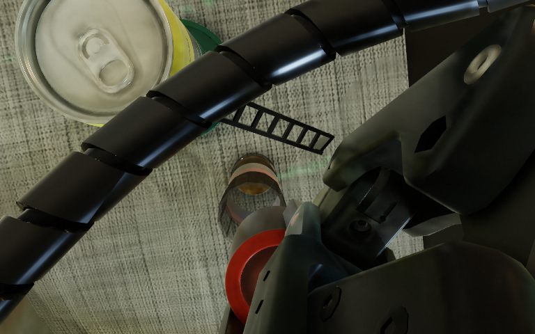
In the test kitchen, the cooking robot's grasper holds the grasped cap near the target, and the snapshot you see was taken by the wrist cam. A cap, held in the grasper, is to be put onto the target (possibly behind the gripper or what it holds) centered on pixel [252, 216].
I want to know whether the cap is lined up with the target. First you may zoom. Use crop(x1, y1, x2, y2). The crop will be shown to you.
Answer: crop(170, 100, 380, 310)
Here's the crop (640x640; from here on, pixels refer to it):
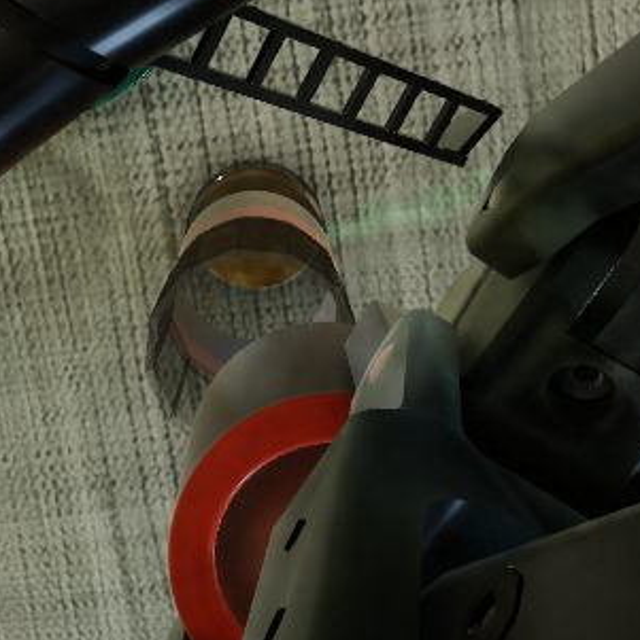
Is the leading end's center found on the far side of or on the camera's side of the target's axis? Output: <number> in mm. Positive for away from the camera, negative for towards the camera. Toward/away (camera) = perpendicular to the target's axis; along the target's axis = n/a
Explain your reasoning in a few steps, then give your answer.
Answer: Leading end at (326, 454), target at (252, 354)
Gap along the axis ≈ 12.6 mm
Pushed straight on, it lands at (322, 425)
Its miss has a component of 74.4 px away from the camera
Scale that way ≈ 6.33 px/mm
Offset = 74.4 / 6.33 = 11.8 mm
So: +11.8
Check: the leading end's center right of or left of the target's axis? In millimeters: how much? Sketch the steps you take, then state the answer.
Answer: Leading end at (326, 454), target at (252, 354)
Gap along the axis ≈ 12.6 mm
Pushed straight on, it lands at (322, 425)
Its miss has a component of 65.9 px right
Scale that way ≈ 6.56 px/mm
Offset = 65.9 / 6.56 = 10.0 mm
So: Right, 10.0 mm
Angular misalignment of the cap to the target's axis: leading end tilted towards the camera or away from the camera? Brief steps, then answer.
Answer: If it were straight, the cap would be seen about 21° from end-on
It's seen about 17° from end-on
Its tail end leans 21 - 17 = 4° towards the camera, so its leading end points away from the camera
So: Away
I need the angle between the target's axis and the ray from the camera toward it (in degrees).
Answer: 15°
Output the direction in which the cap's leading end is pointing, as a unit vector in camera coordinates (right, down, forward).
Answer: [0.00, -0.07, 1.00]
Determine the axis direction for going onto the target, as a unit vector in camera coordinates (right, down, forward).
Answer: [-0.02, -0.13, 0.99]
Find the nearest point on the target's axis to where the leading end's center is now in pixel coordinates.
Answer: (251, 378)
